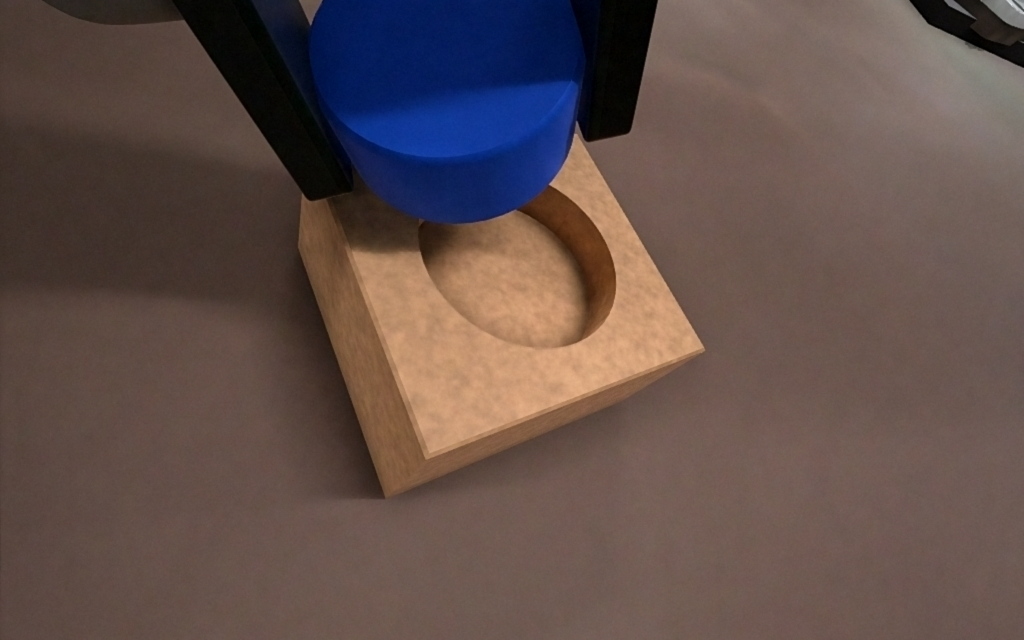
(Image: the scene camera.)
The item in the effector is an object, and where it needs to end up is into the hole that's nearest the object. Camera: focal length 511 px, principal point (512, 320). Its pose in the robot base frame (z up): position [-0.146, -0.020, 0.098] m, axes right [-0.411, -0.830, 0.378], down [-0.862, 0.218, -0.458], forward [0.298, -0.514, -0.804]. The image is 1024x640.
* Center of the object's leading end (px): (460, 117)
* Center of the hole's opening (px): (523, 251)
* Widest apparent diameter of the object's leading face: 230 px
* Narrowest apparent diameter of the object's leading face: 199 px
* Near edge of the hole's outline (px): (489, 334)
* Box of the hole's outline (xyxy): [418, 168, 615, 348]
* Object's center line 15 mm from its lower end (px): (447, 48)
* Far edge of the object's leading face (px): (497, 27)
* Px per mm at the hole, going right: 5.5
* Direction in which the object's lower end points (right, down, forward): [0.02, 0.25, 0.97]
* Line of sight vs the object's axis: 37°
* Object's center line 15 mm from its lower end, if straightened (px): (491, 35)
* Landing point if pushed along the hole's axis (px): (440, 168)

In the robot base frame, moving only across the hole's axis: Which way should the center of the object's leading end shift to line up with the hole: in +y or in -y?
-y

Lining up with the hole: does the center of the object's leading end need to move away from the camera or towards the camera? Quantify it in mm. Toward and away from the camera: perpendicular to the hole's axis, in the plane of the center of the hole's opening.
Towards, 8.0 mm

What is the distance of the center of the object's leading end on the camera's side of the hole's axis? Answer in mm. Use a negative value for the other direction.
-8.0

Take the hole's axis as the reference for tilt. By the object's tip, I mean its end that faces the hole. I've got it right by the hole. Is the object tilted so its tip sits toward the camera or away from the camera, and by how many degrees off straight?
Tip away from the camera, 23°

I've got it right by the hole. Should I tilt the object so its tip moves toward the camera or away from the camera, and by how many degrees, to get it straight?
Tip toward the camera, 23°

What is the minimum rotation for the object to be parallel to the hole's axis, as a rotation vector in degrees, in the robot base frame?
[27, 4, 0]

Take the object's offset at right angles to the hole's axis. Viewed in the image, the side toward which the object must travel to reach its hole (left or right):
Right

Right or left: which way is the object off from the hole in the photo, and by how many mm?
Left, 20.2 mm

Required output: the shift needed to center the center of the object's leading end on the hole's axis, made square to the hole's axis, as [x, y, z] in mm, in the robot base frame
[-19.9, -8.5, 0.0]

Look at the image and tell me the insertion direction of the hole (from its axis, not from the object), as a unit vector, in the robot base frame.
[0.00, 0.00, -1.00]

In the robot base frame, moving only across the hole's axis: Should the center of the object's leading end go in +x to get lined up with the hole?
No

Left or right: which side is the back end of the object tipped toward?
Left

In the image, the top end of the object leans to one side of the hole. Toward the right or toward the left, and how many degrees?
Toward the left, 16°
